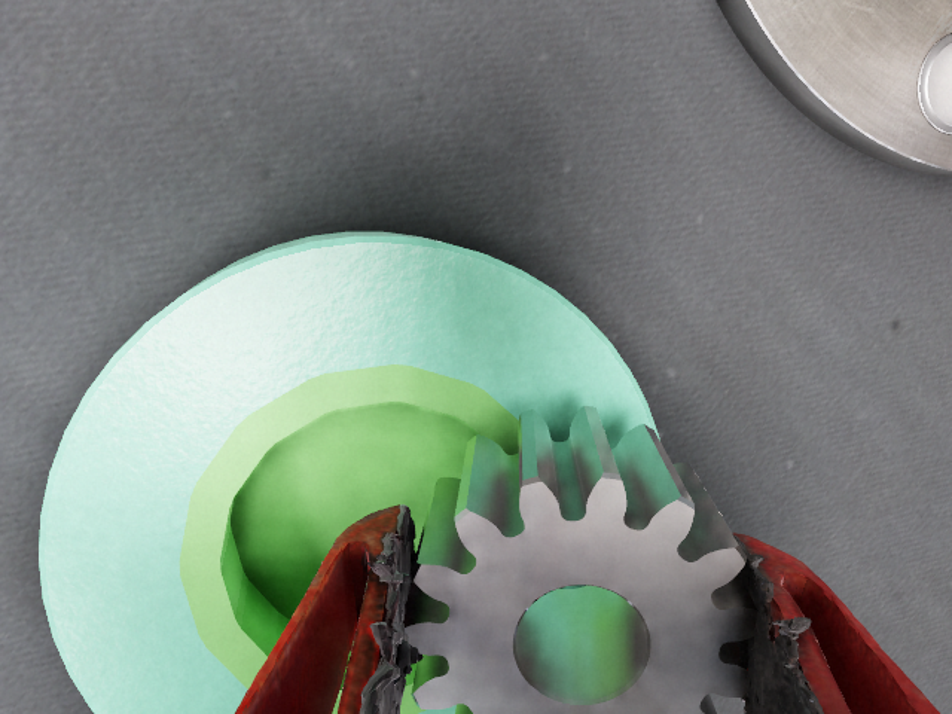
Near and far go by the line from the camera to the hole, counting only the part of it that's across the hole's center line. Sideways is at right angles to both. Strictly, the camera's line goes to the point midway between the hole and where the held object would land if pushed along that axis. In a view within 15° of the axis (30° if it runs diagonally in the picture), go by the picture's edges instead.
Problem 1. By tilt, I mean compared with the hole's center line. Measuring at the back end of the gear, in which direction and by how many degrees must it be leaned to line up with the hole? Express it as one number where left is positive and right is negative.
-15°
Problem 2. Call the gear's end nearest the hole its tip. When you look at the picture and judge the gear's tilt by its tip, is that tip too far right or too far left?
The tip is too far right.
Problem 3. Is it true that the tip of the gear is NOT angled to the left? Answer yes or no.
yes
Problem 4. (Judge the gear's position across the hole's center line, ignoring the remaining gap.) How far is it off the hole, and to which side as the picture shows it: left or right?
25 mm to the right
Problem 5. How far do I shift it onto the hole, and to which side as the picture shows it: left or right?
25 mm to the left
